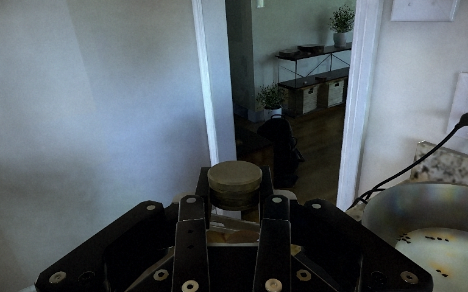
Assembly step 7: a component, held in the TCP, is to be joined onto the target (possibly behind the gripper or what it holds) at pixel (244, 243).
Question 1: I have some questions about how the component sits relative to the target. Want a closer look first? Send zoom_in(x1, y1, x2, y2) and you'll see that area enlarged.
zoom_in(140, 132, 300, 292)
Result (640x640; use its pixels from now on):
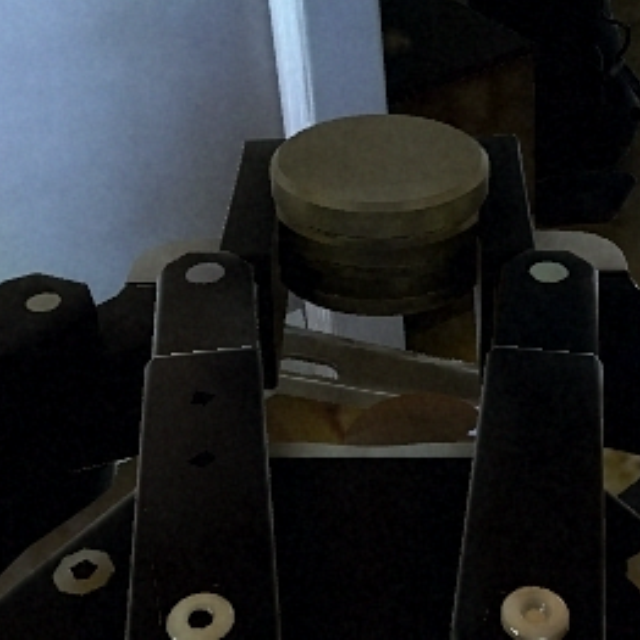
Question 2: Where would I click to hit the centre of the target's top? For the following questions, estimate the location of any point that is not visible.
[419, 446]
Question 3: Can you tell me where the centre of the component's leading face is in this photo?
[380, 259]
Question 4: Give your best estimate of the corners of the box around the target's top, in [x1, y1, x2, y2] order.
[342, 392, 498, 506]
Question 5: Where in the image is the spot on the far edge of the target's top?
[415, 392]
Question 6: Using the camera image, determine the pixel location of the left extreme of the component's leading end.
[275, 261]
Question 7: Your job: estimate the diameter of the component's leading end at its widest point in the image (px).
211 px
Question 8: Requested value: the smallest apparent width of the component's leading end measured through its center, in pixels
108 px
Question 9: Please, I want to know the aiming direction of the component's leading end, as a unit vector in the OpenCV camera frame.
[0.01, 0.94, 0.35]
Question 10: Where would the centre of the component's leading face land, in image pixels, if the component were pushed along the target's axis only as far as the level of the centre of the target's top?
[396, 445]
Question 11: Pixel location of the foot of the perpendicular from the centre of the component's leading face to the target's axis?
[406, 259]
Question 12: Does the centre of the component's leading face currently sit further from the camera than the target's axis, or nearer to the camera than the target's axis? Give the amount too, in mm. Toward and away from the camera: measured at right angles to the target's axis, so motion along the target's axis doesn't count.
further, 0.5 mm
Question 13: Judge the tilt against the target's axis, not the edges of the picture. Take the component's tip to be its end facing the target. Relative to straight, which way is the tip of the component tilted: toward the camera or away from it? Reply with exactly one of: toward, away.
toward
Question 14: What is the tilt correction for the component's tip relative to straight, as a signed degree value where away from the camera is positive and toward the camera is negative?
+4.9°
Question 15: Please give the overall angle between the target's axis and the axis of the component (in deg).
5.9°
